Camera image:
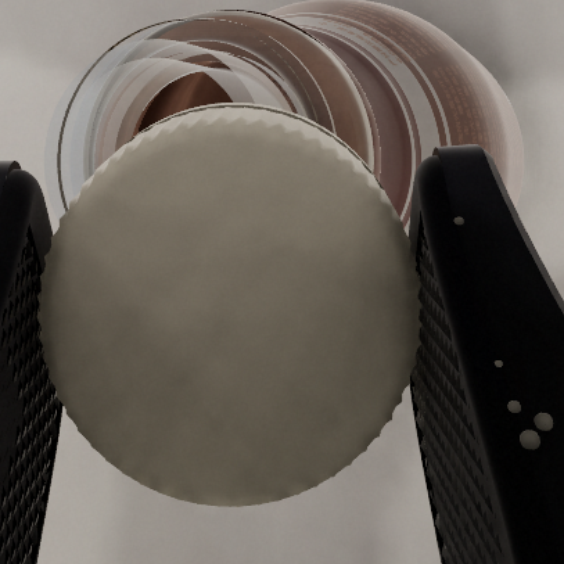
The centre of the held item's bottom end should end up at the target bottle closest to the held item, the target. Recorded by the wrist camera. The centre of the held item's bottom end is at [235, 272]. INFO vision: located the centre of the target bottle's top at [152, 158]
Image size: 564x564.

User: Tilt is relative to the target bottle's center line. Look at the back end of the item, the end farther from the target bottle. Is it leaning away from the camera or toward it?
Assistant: Toward it
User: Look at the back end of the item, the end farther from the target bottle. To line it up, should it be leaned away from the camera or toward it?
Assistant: Away
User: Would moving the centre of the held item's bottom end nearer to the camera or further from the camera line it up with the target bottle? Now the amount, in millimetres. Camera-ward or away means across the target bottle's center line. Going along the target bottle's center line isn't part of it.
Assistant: Further, 10.5 mm
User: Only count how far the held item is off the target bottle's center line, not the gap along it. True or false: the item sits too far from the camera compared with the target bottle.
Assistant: False
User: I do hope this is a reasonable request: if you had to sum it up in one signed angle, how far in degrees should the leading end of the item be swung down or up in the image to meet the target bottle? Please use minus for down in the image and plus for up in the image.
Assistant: -8.5°
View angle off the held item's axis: 12.2 degrees
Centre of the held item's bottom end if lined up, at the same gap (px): [117, 158]
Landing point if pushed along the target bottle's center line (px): [263, 264]
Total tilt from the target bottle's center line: 16.7 degrees
